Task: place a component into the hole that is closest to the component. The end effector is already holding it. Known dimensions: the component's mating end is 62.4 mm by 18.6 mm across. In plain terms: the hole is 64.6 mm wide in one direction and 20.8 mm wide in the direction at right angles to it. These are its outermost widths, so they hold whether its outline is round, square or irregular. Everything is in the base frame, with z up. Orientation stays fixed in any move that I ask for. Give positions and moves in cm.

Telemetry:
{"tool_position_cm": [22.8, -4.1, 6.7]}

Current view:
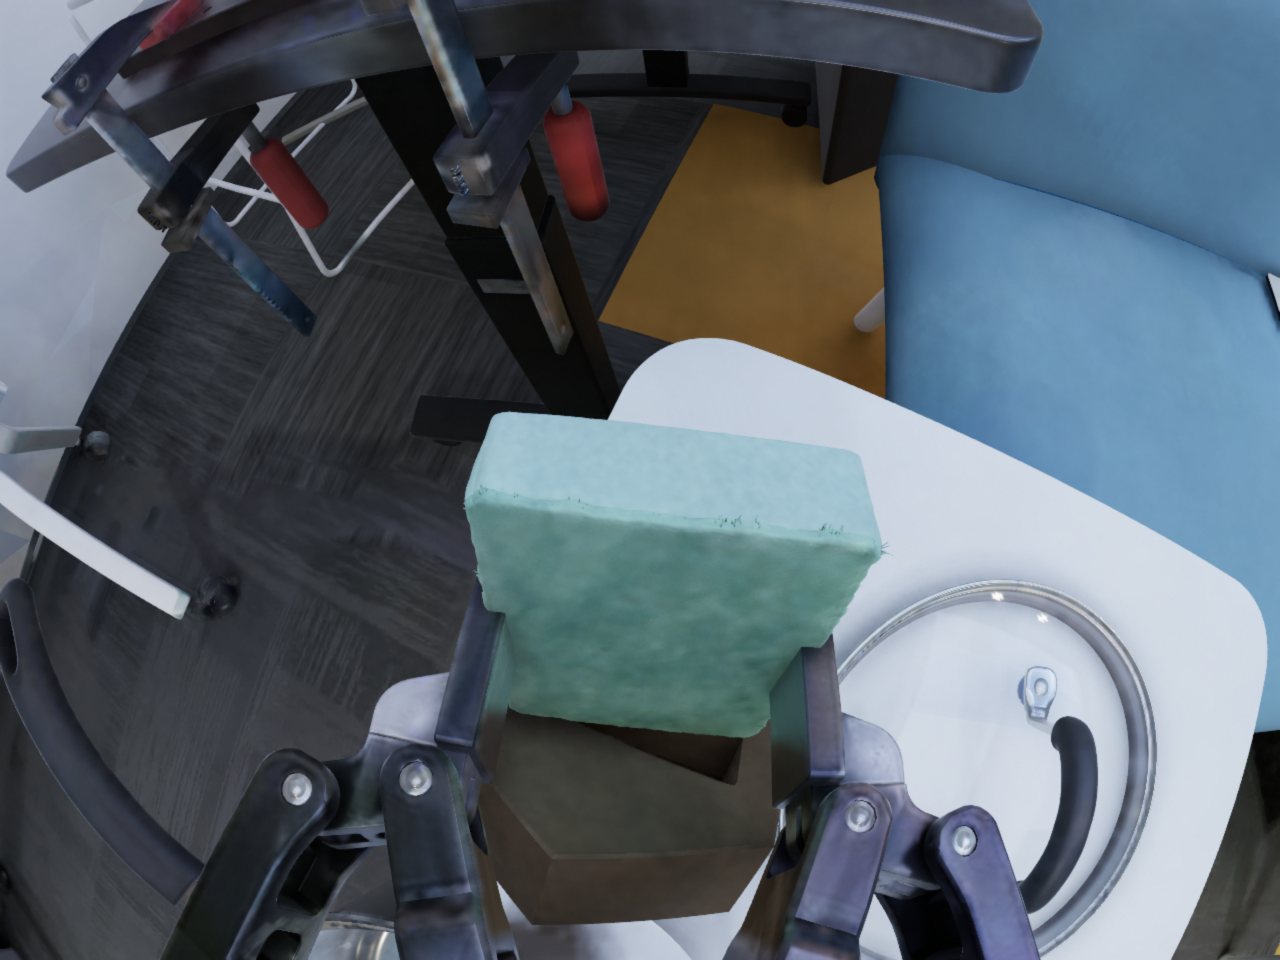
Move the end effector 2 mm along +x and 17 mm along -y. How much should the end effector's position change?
[0.2, -1.7, 0.0]
